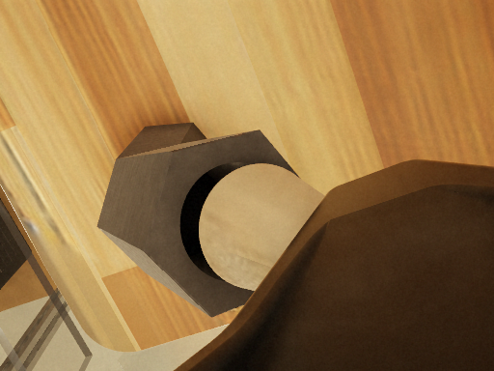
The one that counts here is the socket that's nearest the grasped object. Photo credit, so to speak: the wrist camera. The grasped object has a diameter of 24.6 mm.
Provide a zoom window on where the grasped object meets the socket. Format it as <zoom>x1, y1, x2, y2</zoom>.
<zoom>150, 110, 360, 320</zoom>
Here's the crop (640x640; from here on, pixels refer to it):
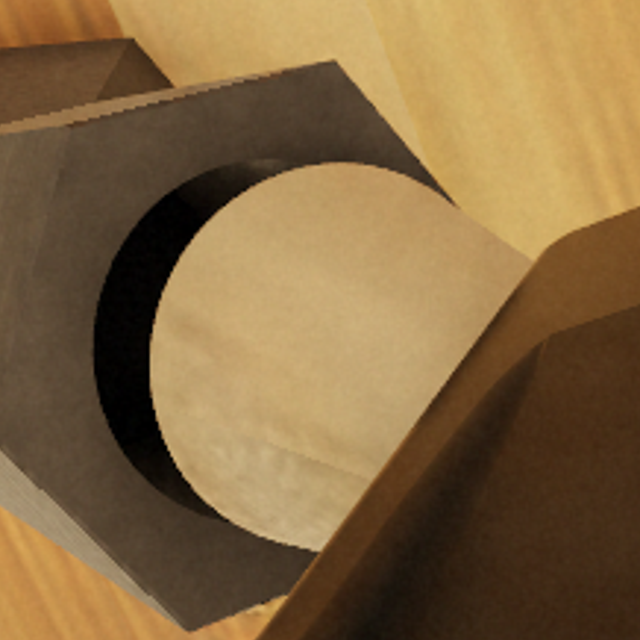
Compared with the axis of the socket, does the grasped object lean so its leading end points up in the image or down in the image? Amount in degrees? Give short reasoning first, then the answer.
Leading end at (332, 354)
10 mm back along its center line: (392, 382)
If it were straight, that would be at (407, 369)
The difference has a component of 15.9 px down in the image
At about 17.16 px/mm, that's 15.9 / 17.16 = 0.9 mm
Its back end leans asin(0.9 / 10) = 5° that way, so its leading end points up in the image
Final answer: Up, 5°
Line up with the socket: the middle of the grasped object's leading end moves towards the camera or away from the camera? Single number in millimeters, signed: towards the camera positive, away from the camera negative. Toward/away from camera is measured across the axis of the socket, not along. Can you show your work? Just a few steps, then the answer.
Leading end at (332, 354), socket at (266, 341)
Gap along the axis ≈ 9.8 mm
Pushed straight in, it lands at (270, 342)
Its miss has a component of 4.1 px away from the camera
Scale that way ≈ 13.02 px/mm
Offset = 4.1 / 13.02 = 0.3 mm
Final answer: +0.3
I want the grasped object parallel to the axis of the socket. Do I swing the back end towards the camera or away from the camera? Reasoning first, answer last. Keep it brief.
If it were straight, the grasped object would be seen about 27° from end-on
It's seen about 23° from end-on
Its back end leans 27 - 23 = 4° towards the camera, so its leading end points away from the camera
Final answer: Away
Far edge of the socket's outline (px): (421, 372)
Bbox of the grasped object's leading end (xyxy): [147, 163, 504, 542]
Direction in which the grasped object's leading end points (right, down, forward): [-0.33, -0.09, 0.94]
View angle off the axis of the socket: 24°
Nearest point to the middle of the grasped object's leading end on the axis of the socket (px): (328, 354)
